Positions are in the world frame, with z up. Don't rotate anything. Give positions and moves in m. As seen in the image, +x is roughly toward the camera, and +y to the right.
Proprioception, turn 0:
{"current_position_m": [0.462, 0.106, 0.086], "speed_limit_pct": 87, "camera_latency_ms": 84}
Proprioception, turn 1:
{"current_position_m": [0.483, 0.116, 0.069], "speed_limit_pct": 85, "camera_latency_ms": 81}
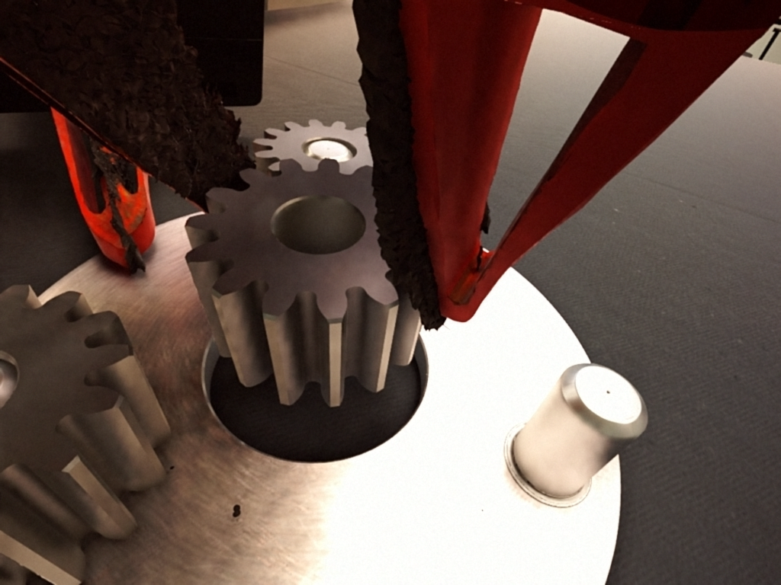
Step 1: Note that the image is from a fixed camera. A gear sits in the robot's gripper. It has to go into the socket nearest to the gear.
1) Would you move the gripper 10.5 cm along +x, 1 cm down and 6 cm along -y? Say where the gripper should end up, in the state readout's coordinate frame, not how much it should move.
[0.588, 0.056, 0.059]
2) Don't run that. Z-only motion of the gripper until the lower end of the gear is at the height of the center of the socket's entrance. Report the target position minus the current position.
[0.000, 0.000, -0.013]
